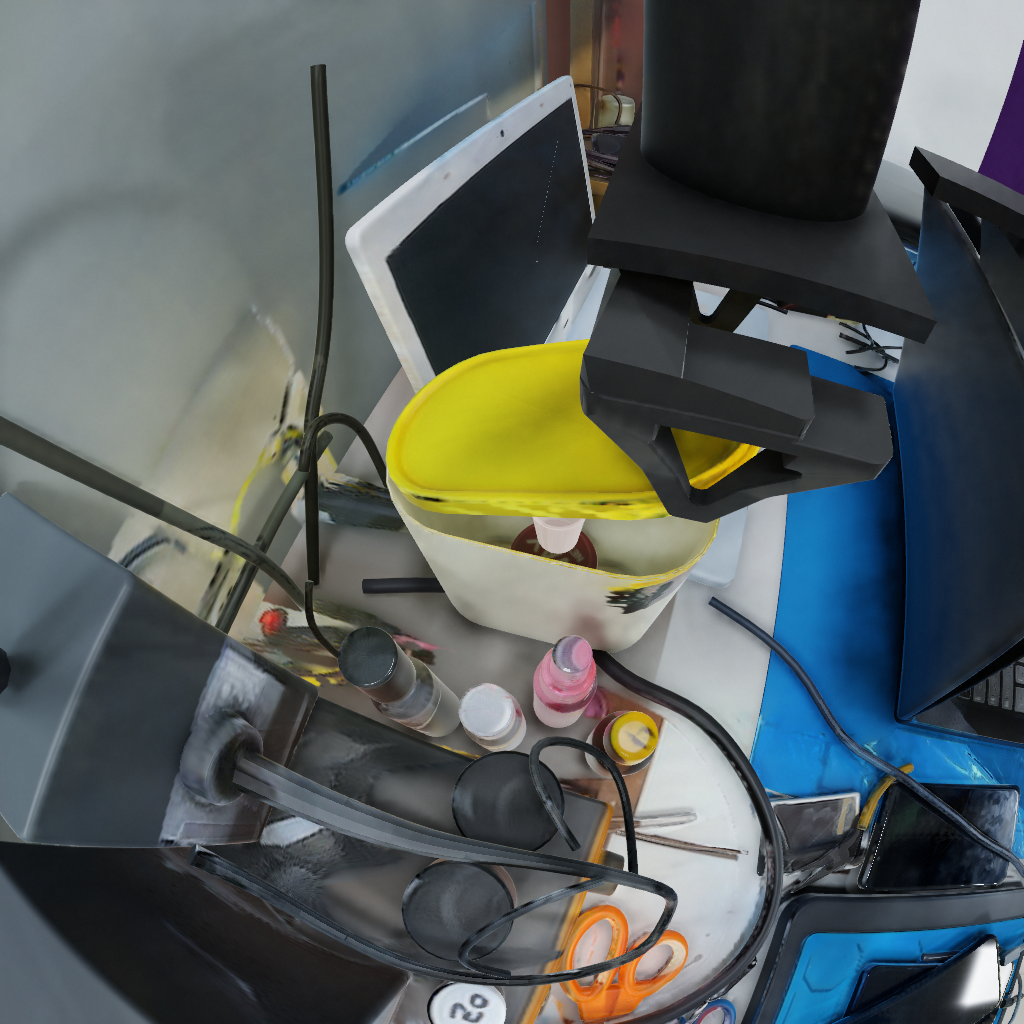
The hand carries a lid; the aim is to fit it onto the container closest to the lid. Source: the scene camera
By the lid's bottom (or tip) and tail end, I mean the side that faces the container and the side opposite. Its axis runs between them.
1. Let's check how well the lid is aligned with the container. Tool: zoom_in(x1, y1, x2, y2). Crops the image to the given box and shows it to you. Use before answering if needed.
zoom_in(370, 70, 960, 660)
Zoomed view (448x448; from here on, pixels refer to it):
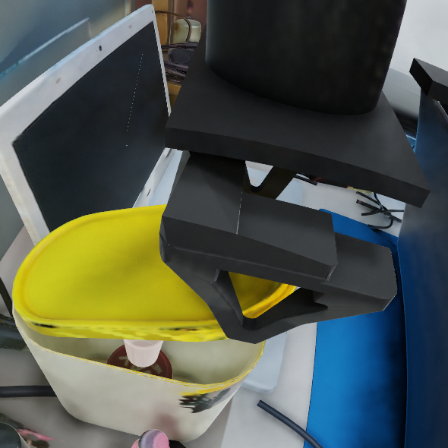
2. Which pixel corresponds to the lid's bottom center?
(142, 271)
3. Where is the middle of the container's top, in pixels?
(137, 310)
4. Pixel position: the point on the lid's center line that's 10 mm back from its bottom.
(136, 258)
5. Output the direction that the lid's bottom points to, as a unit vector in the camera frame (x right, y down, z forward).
[0.39, 0.53, 0.75]
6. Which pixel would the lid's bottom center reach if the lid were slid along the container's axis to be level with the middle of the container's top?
(141, 305)
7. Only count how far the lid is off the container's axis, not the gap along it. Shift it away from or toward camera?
Toward
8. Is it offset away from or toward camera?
Away
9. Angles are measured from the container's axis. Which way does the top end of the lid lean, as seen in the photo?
Left
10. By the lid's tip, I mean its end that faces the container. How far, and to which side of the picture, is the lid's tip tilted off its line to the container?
20° to the right
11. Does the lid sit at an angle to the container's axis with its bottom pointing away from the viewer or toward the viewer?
toward
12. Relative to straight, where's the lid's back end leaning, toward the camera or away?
It's leaning away from the camera.
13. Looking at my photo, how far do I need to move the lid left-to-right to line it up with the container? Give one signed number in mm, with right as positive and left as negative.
-2.6 mm
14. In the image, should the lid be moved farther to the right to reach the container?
No
